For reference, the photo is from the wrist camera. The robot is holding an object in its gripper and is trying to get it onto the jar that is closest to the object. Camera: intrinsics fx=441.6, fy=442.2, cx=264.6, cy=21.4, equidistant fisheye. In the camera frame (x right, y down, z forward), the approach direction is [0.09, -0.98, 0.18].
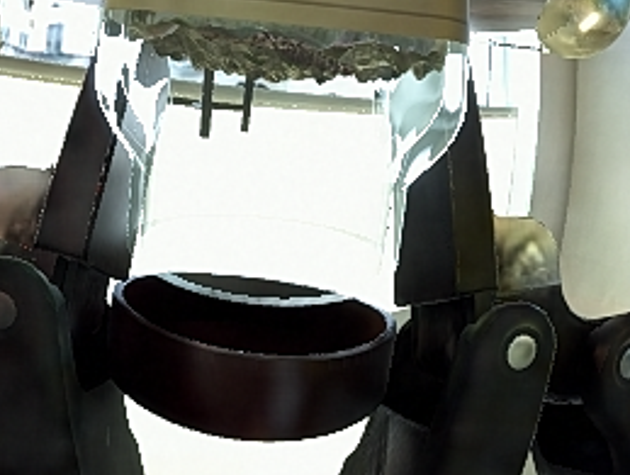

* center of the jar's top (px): (262, 248)
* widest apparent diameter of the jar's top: 271 px
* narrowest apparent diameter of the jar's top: 88 px
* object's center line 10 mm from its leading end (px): (247, 360)
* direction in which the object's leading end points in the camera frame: [0.13, -0.93, 0.34]
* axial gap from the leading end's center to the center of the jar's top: 11 mm
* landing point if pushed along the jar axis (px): (261, 241)
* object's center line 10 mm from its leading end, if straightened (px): (249, 356)
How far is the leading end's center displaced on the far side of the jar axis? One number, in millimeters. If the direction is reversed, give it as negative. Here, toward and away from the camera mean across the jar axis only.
+3
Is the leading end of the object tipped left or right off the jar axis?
right
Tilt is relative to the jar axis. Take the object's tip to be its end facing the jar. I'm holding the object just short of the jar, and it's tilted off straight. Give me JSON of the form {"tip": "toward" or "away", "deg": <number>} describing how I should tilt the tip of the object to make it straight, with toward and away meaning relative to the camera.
{"tip": "toward", "deg": 10}
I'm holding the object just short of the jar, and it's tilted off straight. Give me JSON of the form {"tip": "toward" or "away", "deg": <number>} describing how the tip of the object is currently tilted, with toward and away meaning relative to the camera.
{"tip": "away", "deg": 10}
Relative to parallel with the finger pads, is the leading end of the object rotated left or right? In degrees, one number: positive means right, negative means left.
+2
